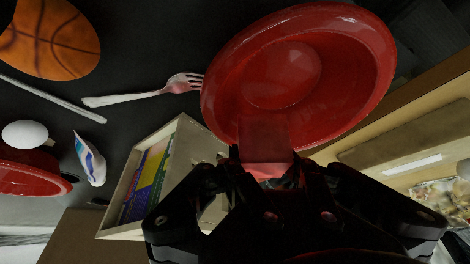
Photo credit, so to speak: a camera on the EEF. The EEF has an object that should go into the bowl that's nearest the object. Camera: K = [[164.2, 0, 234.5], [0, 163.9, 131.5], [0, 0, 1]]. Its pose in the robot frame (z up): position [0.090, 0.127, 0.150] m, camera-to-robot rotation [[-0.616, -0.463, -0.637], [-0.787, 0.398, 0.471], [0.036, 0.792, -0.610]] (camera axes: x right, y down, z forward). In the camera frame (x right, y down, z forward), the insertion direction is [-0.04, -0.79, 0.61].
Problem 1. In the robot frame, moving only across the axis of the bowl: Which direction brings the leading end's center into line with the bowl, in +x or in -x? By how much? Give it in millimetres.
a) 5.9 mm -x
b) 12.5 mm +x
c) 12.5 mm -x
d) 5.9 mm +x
a

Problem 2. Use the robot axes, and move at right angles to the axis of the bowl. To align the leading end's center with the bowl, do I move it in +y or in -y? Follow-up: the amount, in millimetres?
33.5 mm -y

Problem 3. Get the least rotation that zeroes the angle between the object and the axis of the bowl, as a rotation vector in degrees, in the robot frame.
[5, 5, 0]

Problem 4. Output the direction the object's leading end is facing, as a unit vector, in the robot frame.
[0.09, -0.09, -0.99]

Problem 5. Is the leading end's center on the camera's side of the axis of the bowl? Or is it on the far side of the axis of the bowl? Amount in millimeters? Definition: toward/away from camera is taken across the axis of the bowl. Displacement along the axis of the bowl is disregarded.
5.4 mm to the far side

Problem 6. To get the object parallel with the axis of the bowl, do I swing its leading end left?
Yes

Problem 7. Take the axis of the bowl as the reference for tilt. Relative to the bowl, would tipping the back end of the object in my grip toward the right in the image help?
Yes

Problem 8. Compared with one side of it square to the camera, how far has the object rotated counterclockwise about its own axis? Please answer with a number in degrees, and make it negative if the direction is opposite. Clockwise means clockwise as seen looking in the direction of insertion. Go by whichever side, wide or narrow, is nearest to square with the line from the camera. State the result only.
-11

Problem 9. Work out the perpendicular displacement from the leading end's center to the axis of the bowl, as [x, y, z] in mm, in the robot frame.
[-5.9, -33.5, 0.0]

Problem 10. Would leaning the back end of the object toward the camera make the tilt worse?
No

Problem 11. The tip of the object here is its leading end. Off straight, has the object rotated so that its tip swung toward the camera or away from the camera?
Toward the camera

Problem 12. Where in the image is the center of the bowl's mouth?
[289, 112]

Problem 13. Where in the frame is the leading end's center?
[258, 126]

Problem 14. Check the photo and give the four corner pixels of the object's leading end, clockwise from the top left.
[237, 113], [285, 112], [274, 137], [236, 138]

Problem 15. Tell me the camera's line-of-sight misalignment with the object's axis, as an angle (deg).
58

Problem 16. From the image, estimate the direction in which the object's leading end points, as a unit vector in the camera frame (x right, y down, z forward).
[-0.02, -0.86, 0.51]

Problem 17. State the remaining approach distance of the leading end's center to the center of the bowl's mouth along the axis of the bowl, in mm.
4.8 mm

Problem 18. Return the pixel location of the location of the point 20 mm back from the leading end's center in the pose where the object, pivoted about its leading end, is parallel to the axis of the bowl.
[260, 142]

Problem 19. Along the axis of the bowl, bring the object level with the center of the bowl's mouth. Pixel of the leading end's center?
[257, 123]
